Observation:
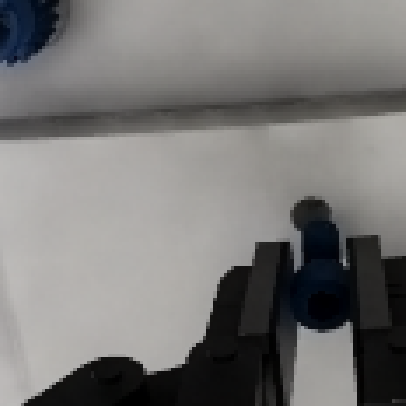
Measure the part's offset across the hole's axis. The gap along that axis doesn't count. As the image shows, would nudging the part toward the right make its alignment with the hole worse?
Yes
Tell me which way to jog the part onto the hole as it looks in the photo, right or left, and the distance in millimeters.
Left, 1.8 millimeters
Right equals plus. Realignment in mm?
-1.8 mm
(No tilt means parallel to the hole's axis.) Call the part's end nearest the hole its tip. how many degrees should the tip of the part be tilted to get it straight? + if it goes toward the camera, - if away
-4.4°
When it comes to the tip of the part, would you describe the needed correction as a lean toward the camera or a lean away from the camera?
Away
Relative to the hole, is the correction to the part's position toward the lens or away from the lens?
Toward the lens
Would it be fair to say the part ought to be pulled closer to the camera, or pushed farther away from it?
pulled
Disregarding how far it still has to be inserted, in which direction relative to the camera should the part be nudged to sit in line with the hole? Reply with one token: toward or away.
toward
